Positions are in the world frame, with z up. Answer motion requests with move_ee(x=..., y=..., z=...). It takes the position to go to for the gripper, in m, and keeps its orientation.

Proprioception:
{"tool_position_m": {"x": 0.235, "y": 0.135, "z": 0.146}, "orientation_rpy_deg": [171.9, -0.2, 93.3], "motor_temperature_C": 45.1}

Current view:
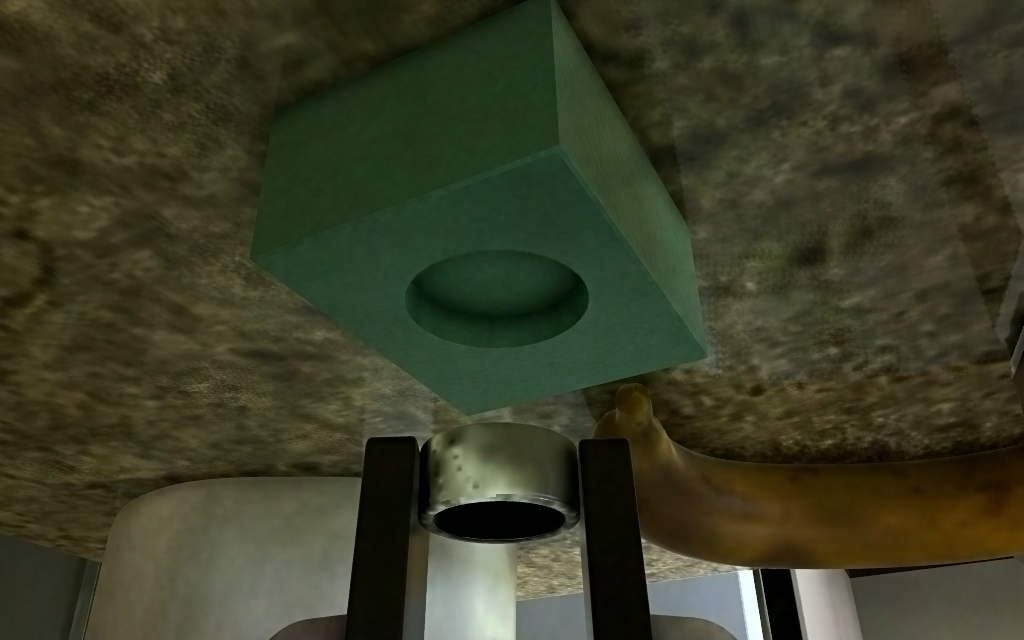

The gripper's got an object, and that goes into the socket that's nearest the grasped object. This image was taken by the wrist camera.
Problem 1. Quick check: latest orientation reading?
[171.9, -0.2, 93.3]
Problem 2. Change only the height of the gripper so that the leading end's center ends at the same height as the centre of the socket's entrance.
move_ee(x=0.235, y=0.135, z=0.122)
